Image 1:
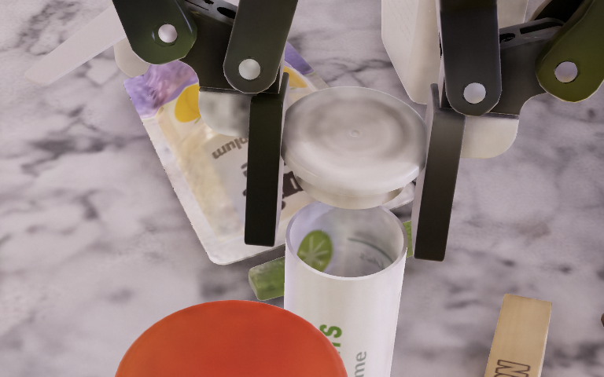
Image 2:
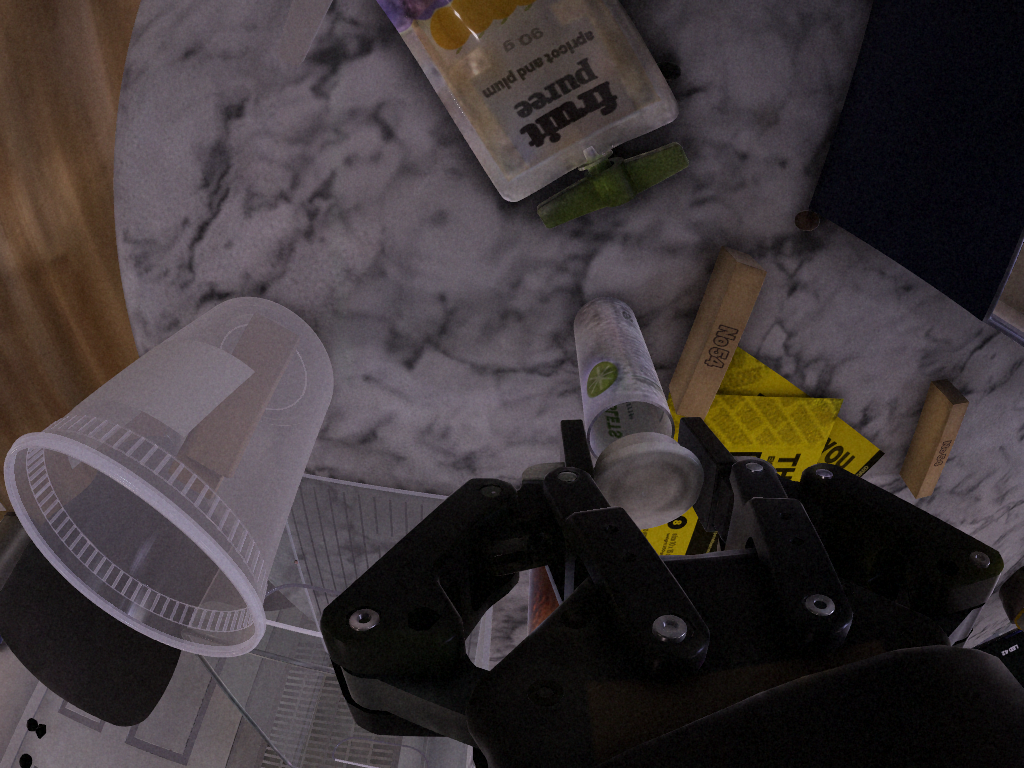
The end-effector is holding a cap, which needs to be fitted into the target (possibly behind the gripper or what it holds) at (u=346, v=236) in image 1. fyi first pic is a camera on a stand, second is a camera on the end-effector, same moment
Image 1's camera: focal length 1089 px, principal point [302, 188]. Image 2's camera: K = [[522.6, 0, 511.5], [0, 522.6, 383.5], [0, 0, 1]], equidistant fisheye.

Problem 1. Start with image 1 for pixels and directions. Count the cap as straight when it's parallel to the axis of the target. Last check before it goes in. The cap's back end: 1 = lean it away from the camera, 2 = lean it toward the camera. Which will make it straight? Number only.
1

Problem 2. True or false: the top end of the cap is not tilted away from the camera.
True

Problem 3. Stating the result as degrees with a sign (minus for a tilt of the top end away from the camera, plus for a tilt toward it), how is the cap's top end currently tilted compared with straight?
+3.6°

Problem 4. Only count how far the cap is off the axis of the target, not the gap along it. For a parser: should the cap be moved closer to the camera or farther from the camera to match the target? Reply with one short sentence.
It should be moved closer to the camera.

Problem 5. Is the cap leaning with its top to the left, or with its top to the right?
Top to the right

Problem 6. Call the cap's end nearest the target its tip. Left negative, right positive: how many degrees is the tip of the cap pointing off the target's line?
-1.7°

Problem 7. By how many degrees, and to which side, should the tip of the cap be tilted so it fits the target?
1.7° to the right
